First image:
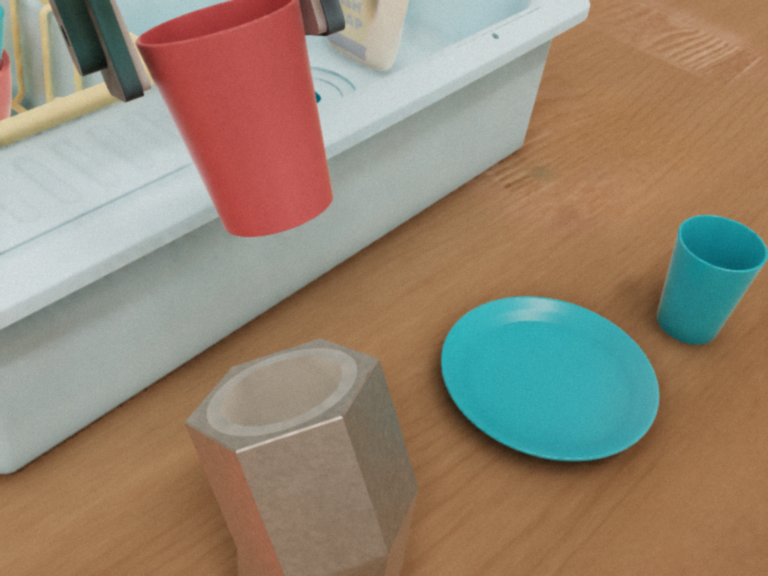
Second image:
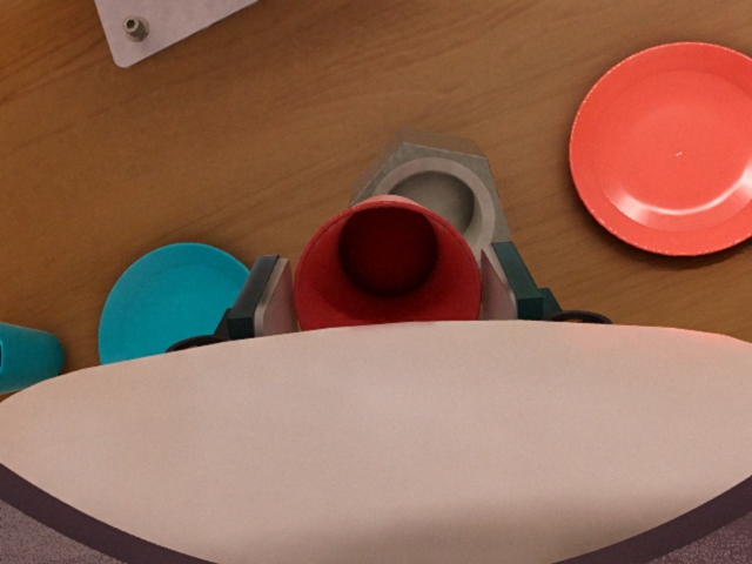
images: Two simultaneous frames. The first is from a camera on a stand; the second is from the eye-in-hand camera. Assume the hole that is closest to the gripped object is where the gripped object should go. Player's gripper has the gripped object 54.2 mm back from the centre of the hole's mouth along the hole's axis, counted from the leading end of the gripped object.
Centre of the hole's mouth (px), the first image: [282, 389]
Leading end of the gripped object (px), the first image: [278, 210]
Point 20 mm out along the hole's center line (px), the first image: [261, 331]
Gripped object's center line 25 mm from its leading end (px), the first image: [251, 125]
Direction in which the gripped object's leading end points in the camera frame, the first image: [0.23, 0.85, 0.47]
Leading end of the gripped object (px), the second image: [387, 247]
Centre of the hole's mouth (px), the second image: [430, 221]
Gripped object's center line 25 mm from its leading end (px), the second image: [387, 266]
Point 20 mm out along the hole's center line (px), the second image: [433, 236]
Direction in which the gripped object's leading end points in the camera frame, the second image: [0.02, -0.24, 0.97]
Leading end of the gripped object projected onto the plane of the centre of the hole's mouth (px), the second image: [388, 206]
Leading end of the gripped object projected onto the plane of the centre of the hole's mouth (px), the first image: [334, 376]

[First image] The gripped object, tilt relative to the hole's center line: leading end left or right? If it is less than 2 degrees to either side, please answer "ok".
ok

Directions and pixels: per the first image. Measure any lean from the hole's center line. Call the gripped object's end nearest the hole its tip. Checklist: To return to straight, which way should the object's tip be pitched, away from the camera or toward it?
The tip should be pitched 5° toward the camera.

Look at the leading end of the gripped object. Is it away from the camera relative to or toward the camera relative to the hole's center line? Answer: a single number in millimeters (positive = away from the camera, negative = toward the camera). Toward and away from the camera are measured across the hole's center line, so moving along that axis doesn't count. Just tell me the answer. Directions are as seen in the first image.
-3.9

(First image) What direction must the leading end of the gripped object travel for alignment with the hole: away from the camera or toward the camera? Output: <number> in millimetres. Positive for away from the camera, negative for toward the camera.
3.9
